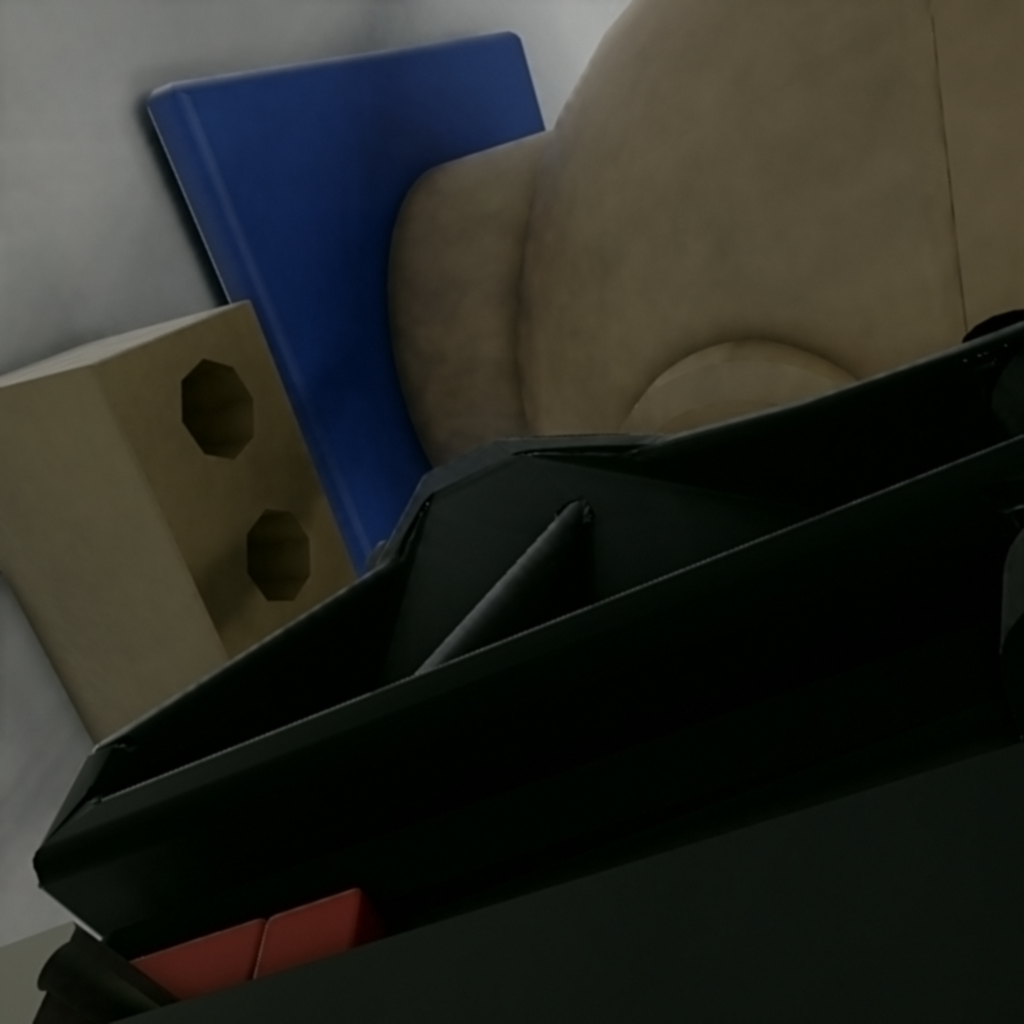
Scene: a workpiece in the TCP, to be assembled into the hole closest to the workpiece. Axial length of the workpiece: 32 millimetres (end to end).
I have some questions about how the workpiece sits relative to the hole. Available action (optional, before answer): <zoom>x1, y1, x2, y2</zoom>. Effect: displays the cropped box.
<zoom>210, 410, 460, 660</zoom>
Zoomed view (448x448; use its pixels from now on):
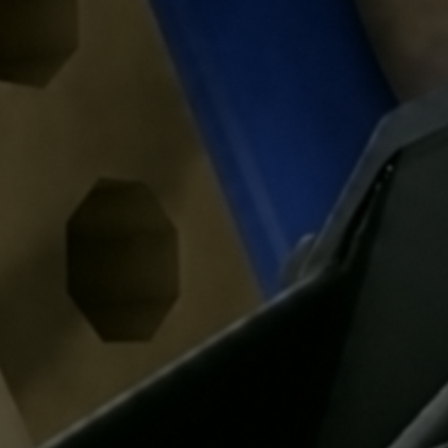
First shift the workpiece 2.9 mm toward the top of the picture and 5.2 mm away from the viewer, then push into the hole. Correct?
Not yet. That move goes the wrong way. Tilt the workpiece's rear end 10.1 degrees toward the bottom of the picture, pivoting on its leading end. Move the workpiece 2.9 mm toward the top of the picture and 5.2 mm toward the viewer. Then slide it straight in.
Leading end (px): (286, 282)
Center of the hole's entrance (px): (125, 260)
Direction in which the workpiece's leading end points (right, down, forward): [-0.83, 0.27, 0.48]
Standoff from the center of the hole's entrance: 11.9 mm
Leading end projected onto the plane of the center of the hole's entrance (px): (170, 292)
